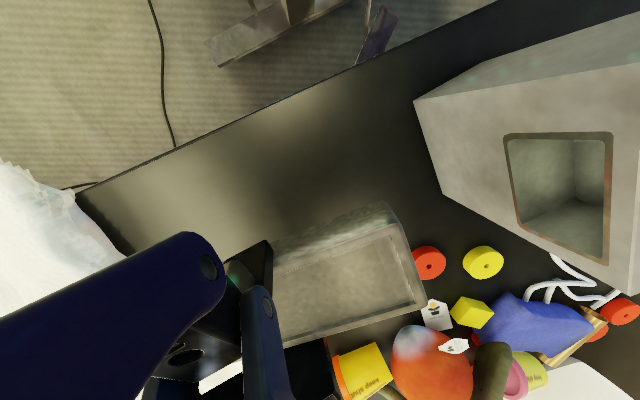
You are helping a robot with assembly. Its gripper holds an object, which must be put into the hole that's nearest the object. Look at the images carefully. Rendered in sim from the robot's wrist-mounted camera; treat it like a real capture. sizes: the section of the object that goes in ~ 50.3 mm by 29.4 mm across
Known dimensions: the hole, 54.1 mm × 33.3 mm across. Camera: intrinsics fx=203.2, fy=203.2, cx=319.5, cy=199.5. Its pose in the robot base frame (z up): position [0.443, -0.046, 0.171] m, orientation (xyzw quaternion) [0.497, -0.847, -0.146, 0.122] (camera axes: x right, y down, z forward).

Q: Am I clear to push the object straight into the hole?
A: No. Swing the object's tail end 8° down in the image and 3° towards the camera, pivoting on its leading end. Shift the object 4.5 mm down in the image and 2.2 mm away from the camera. Then push it straight in.
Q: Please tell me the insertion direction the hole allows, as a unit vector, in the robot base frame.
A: [0.00, -1.00, 0.00]
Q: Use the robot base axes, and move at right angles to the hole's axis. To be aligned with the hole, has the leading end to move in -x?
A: Yes
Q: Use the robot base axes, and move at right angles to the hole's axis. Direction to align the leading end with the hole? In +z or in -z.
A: +z
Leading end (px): (406, 249)
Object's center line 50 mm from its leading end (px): (309, 279)
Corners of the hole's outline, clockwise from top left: (505, 134), (604, 141), (602, 263), (520, 223)
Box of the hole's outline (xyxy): [505, 134, 604, 263]
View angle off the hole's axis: 54°
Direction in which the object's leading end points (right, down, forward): [0.91, -0.36, -0.22]
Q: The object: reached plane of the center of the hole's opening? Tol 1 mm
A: No
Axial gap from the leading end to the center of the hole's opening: 63.4 mm
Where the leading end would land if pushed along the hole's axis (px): (545, 184)
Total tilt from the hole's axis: 8°
